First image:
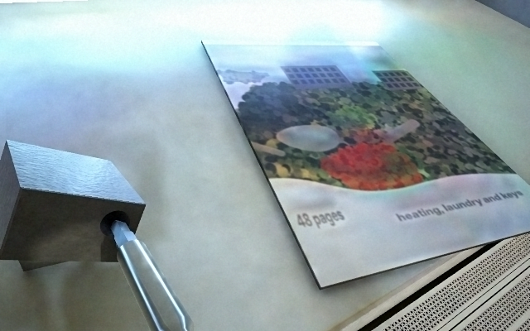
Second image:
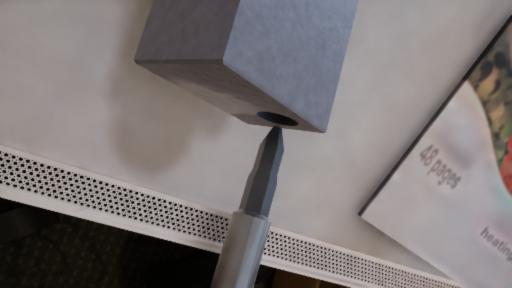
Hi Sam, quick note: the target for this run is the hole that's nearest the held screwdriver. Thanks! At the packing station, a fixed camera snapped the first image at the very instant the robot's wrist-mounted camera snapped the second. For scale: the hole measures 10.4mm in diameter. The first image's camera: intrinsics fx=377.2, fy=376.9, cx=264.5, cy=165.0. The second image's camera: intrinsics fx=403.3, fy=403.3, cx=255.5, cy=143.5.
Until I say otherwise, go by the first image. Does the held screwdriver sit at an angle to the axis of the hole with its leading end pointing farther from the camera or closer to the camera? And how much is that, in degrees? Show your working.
Leading end at (115, 222)
50 mm back along its center line: (162, 309)
If it were straight, that would be at (175, 315)
The difference has a component of 11.7 px closer to the camera
At about 2.71 px/mm, that's 11.7 / 2.71 = 4.3 mm
Its back end leans asin(4.3 / 50) = 5° that way, so its leading end points farther from the camera
Final answer: 5° farther

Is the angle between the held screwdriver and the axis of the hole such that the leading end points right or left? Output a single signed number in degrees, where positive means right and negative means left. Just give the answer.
+2

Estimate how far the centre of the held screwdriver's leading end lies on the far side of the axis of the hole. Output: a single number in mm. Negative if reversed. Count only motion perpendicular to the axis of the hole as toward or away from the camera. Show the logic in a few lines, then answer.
The first image: leading end at (115, 222), hole at (115, 223)
The second image: leading end at (277, 127), hole at (277, 118)
Let g be the gap along the axis, d the offset away from the first image's camera, and s the offset to the right in the first image
s ≈ 0.3 mm
In the first image it looks -0.3 mm out along the axis: 0.56 g + 0.83 d = -0.3
In the second image it looks 1.9 mm out along the axis: 0.98 g + 0.21 d + 0.04 s = 1.9
Solving: g = 2.3 mm, d = -1.9 mm
Final answer: -1.9

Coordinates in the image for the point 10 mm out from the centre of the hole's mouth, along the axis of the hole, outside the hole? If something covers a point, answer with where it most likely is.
(124, 237)

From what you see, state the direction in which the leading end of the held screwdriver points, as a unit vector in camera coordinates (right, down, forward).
[-0.54, -0.31, 0.78]

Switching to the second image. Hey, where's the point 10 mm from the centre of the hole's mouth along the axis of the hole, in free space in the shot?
(266, 158)

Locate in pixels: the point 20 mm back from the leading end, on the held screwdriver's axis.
(253, 210)

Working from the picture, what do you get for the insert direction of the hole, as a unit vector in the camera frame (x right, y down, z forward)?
[0.26, -0.95, 0.15]

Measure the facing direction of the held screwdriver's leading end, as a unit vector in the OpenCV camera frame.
[0.28, -0.93, 0.23]

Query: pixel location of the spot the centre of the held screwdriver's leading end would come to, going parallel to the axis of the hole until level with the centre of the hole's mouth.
(280, 117)

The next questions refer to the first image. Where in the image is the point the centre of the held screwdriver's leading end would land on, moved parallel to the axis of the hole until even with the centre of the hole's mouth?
(113, 219)

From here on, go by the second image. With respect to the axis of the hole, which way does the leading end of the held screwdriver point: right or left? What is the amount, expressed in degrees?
1° right
